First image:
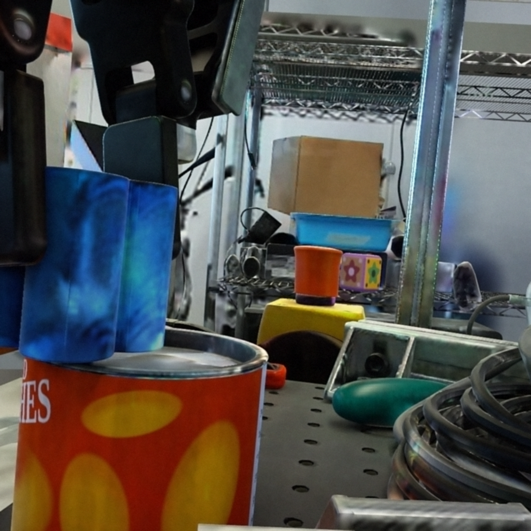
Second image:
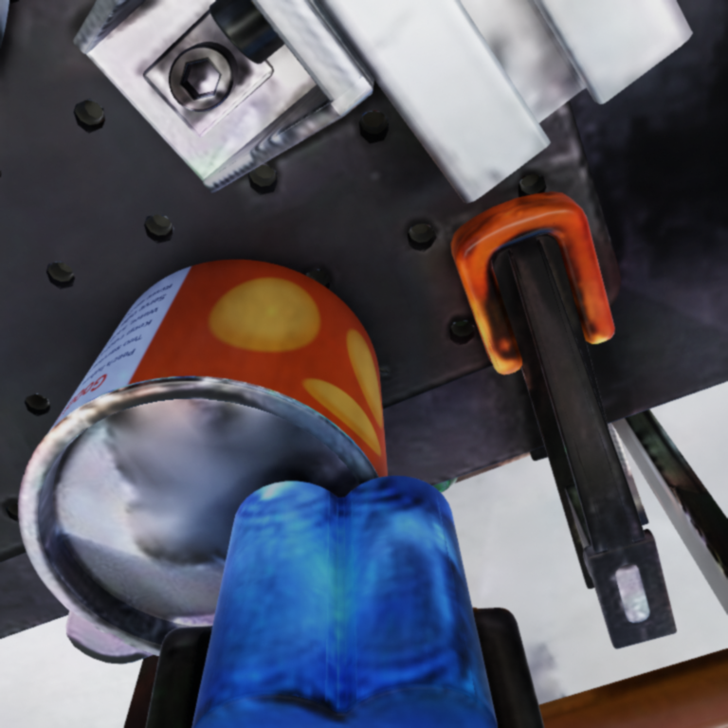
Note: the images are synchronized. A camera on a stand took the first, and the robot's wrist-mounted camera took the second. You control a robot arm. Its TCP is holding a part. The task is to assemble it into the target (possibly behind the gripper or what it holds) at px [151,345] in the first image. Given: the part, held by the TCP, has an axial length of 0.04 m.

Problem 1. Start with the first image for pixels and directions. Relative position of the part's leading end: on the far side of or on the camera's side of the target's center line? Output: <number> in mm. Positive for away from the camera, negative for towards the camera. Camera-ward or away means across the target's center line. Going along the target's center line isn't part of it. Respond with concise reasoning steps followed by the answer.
The first image: leading end at x=72, y=341, target at x=151, y=345
The second image: leading end at x=346, y=562, target at x=208, y=539
Let g be the gap along the axis, d the offset away from the first image's camera, and s the offset to the right in the first image
s ≈ -19.9 mm
In the first image it looks 0.1 mm out along the axis: 0.98 g + 0.19 d + 0.01 s = 0.1
In the second image it looks -0.3 mm out along the axis: 0.69 g + 0.64 d - 0.33 s = -0.3
Solving: g = 3.0 mm, d = -14.0 mm
Final answer: -14.0

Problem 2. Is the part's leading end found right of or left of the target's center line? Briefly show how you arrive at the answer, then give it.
Leading end at x=72, y=341, target at x=151, y=345
Gap along the axis ≈ 3.0 mm
Pushed straight in, it lands at x=71, y=354
Its miss has a component of 79.3 px left
Scale that way ≈ 3.99 px/mm
Offset = 79.3 / 3.99 = 19.9 mm
Final answer: left

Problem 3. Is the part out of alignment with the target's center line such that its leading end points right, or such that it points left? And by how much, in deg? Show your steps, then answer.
Leading end at x=72, y=341
30 mm back along its center line: x=82, y=218
If it were straight, that would be at x=80, y=218
The difference has a component of 2.5 px right
At about 4.37 px/mm, that's 2.5 / 4.37 = 0.6 mm
Its rear end leans asin(0.6 / 30) = 1° that way, so its leading end points left
Final answer: left, 1 deg

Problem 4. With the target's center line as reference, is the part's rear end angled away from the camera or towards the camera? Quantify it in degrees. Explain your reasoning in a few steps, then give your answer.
If it were straight, the part would be seen about 79° from end-on
It's seen about 78° from end-on
Its rear end leans 79 - 78 = 1° towards the camera, so its leading end points away from the camera
Final answer: towards, 1 deg
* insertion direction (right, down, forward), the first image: [-0.08, 1.00, 0.04]
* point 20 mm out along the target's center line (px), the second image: x=187, y=632
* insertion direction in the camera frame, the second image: [-0.03, -0.49, 0.87]
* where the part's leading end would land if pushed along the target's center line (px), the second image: x=346, y=550

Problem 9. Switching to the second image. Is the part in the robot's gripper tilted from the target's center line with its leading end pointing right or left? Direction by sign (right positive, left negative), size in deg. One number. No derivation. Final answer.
0
